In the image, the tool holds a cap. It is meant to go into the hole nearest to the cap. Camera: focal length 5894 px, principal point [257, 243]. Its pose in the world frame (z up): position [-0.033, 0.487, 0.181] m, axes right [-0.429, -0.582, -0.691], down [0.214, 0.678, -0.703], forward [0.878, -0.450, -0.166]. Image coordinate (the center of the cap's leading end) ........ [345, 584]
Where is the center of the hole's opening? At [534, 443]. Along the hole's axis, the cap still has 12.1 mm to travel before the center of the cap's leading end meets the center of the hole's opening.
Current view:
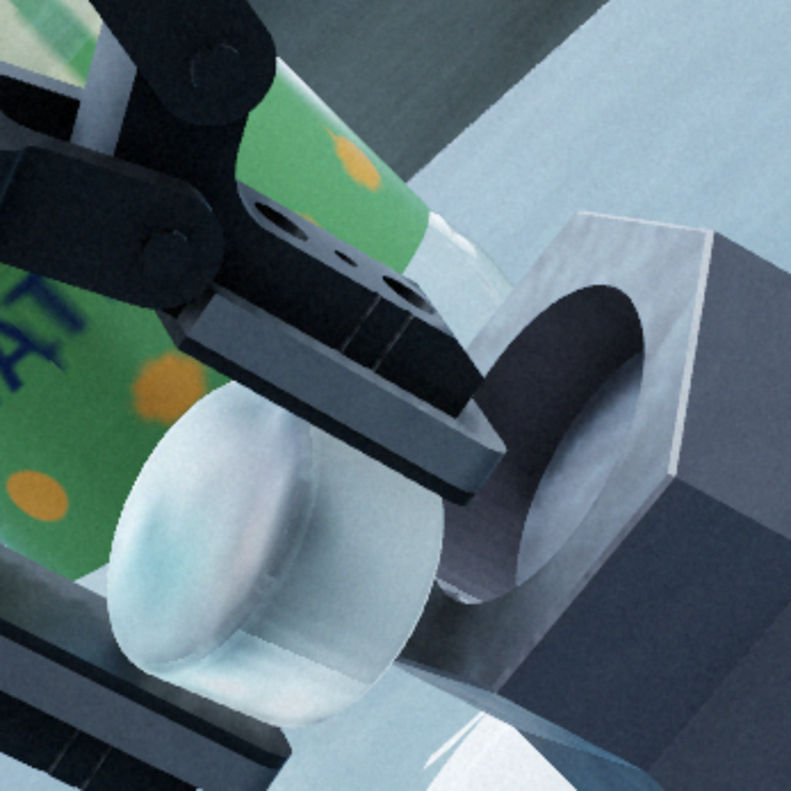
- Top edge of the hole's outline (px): [617, 286]
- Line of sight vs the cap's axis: 57°
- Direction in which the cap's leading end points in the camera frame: [0.76, 0.39, 0.51]
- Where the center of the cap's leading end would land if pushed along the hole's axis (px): [441, 634]

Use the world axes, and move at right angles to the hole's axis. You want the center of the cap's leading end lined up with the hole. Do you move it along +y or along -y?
-y

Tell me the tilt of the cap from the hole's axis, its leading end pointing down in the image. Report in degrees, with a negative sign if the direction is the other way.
-1

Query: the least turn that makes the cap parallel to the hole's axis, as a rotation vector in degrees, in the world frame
[4, 6, -2]

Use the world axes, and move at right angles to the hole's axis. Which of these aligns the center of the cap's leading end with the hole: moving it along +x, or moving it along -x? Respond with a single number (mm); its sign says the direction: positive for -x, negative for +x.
6.3

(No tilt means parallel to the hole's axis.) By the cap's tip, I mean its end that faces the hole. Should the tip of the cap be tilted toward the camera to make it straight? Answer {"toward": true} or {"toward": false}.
{"toward": true}

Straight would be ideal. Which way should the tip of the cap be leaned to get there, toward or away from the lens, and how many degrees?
Toward the lens, 8°

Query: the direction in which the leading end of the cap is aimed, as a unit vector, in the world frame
[0.20, -0.41, -0.89]

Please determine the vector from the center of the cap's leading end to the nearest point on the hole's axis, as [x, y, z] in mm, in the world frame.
[-6.3, -19.5, 6.6]
